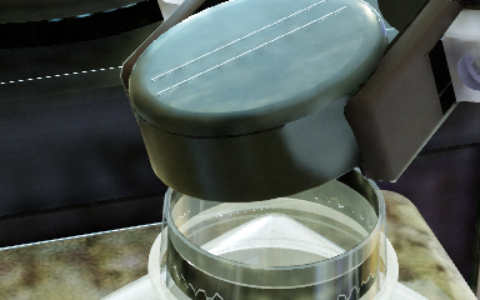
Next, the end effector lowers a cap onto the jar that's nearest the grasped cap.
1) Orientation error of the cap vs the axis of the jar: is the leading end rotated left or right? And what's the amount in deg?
14 degrees right
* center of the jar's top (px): [274, 204]
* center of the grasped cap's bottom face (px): [275, 129]
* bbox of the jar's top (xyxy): [162, 144, 385, 270]
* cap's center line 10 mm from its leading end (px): [264, 89]
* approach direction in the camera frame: [0.02, 0.83, 0.56]
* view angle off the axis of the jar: 56 degrees
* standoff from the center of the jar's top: 19.2 mm
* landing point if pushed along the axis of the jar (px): [273, 203]
